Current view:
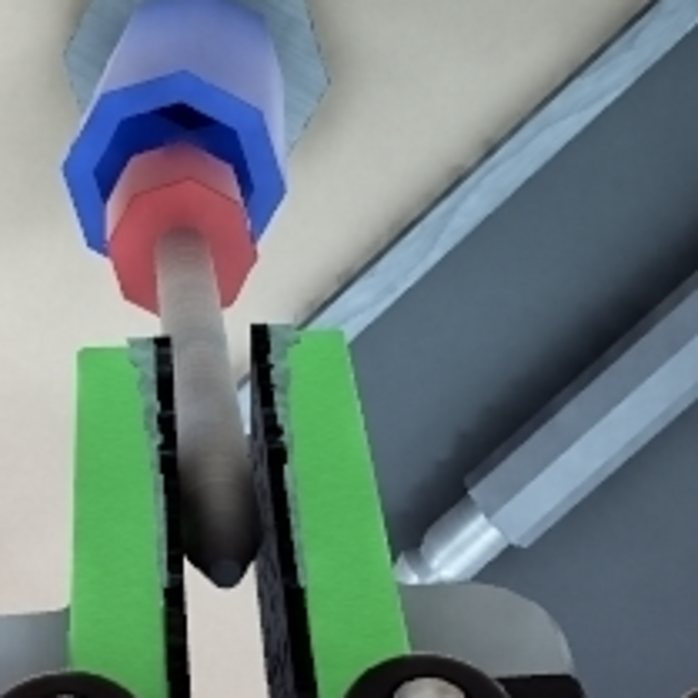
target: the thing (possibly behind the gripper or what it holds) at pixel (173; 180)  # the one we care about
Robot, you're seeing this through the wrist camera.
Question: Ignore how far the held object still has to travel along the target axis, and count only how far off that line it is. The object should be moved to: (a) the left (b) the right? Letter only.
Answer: a

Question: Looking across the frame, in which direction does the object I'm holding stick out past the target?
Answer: To the right.

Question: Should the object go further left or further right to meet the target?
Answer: left

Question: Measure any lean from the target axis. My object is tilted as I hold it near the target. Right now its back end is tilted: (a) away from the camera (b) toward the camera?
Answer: b

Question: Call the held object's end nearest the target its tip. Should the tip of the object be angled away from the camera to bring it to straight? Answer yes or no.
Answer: no

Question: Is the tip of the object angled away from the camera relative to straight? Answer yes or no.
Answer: yes

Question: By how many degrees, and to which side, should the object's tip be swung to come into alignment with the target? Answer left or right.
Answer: 4.6 degrees, right

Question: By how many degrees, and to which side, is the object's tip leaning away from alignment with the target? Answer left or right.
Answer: 4.6 degrees, left

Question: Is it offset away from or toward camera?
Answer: Away

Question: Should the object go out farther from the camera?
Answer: No
